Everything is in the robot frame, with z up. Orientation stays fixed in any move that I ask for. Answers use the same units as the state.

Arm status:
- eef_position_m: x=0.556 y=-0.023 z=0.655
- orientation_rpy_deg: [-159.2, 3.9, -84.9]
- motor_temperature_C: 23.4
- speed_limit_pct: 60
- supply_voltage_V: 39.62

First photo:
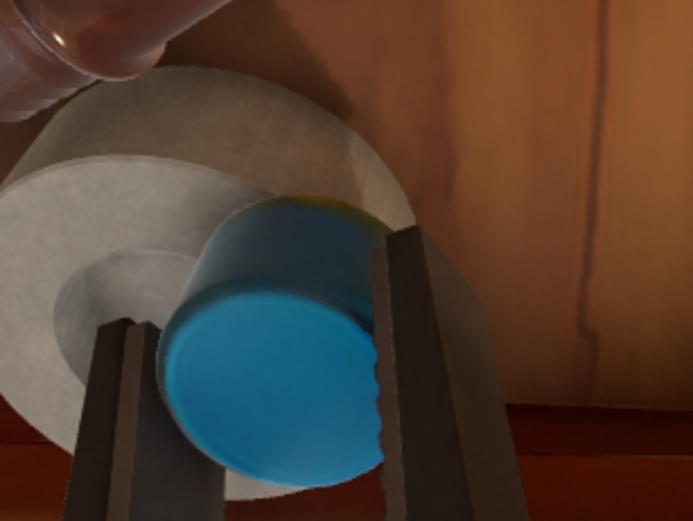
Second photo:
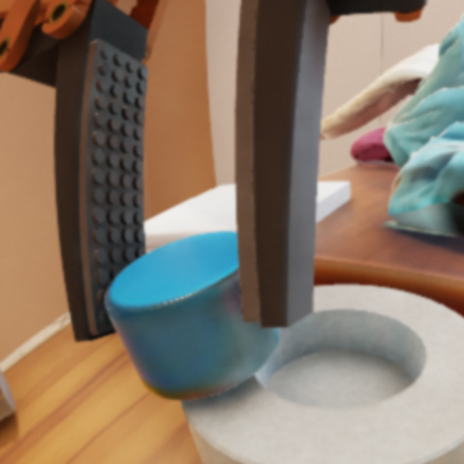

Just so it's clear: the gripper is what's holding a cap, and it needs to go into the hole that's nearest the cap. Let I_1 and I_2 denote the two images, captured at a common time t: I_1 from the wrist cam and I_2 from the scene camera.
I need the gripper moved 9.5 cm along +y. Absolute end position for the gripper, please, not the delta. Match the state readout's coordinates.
x=0.556 y=0.072 z=0.655
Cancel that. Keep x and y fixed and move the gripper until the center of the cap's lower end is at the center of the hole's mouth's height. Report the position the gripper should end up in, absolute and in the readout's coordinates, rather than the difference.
x=0.556 y=-0.023 z=0.652
